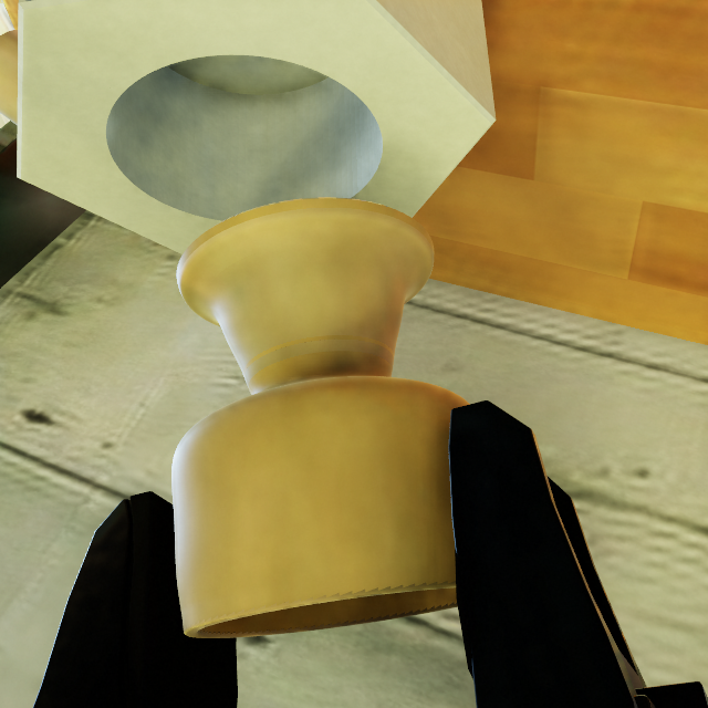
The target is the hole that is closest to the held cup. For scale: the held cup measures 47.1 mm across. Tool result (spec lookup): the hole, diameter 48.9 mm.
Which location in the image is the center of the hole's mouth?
(247, 152)
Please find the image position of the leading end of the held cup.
(306, 269)
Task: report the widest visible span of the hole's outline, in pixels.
276 px
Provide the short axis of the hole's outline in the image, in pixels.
167 px
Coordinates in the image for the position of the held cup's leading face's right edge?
(431, 260)
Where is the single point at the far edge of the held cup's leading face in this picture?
(303, 324)
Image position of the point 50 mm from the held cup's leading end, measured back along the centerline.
(345, 573)
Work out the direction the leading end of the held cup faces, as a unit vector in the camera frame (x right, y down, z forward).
[-0.13, -0.91, 0.38]
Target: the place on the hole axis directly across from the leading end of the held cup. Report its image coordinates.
(244, 275)
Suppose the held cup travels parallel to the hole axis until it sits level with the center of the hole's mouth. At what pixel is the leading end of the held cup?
(305, 145)
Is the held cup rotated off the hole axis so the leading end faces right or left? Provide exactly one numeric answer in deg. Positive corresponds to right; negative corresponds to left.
-6
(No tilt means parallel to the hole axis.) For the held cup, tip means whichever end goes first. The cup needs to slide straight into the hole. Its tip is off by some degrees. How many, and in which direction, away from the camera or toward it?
2 degrees, away from the camera.
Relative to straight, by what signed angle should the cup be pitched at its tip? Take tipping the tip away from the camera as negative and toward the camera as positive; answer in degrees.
+2°
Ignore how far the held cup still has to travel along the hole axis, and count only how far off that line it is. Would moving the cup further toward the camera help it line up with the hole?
No
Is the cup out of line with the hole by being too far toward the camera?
Yes
